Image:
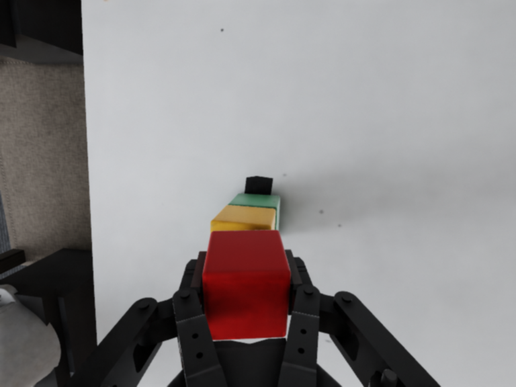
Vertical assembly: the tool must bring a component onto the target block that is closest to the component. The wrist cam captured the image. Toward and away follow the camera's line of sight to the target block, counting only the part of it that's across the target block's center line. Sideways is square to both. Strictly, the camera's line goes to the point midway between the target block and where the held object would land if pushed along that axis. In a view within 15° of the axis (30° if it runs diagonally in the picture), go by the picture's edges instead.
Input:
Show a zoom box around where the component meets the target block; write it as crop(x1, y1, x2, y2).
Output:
crop(150, 190, 310, 350)
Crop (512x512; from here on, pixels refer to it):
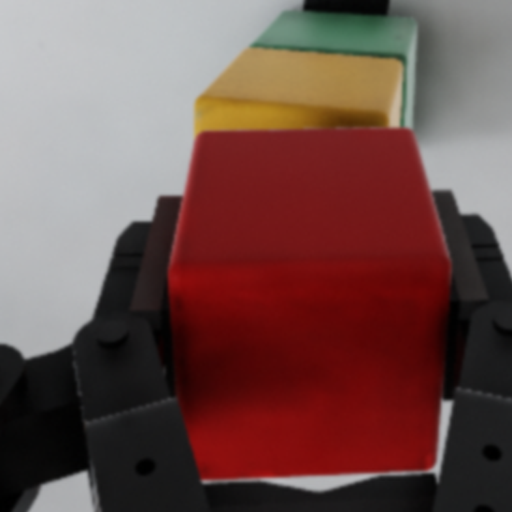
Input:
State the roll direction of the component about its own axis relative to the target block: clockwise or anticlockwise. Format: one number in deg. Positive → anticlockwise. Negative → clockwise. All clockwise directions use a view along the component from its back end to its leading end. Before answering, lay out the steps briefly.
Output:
Across its leading end, its midline runs from [200, 221] to [409, 216]
Matched to the target block, that would run from [200, 219] to [409, 218]
So it's rolled about 1° anticlockwise
Answer: +1
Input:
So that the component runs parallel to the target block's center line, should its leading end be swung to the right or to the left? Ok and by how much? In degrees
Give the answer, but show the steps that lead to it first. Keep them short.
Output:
Leading end at [305, 218]
30 mm back along its center line: [308, 311]
If it were straight, that would be at [276, 292]
The difference has a component of 38.4 px to the right
At about 5.29 px/mm, that's 38.4 / 5.29 = 7.3 mm
Its back end leans asin(7.3 / 30) = 14° that way, so its leading end points to the left
Answer: 14° right
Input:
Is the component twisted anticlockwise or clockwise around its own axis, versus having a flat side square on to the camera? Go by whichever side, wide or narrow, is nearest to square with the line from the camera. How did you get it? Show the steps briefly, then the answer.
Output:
Across its leading end, its midline runs from [200, 221] to [409, 216]
Square to the camera, that would run from [200, 223] to [409, 214]
So it's rolled about 2° clockwise
Answer: Clockwise
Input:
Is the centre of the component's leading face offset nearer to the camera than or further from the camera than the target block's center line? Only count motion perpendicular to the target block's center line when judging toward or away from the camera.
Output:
Nearer
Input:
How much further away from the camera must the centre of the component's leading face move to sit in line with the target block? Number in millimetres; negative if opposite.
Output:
+5.4
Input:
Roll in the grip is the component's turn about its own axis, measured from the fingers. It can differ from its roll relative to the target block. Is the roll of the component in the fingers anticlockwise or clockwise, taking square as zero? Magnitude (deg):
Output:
0°
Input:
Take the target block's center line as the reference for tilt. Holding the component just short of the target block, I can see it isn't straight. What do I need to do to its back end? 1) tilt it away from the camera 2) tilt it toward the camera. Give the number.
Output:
2
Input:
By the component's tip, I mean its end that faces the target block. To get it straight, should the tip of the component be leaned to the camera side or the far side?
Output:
Lean it 3° to the far side.
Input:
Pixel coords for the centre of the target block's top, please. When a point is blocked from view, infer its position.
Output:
[286, 199]
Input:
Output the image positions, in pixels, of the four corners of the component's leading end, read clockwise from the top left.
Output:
[195, 127], [413, 123], [404, 301], [205, 307]
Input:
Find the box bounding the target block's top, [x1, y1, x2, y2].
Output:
[192, 98, 387, 296]
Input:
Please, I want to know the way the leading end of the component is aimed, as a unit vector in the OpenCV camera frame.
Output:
[-0.06, -0.36, 0.93]
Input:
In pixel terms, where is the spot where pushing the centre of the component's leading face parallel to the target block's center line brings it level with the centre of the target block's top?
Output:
[317, 190]
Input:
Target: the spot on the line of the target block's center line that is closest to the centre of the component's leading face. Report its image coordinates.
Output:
[272, 227]
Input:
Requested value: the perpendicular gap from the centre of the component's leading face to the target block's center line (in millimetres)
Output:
8.1
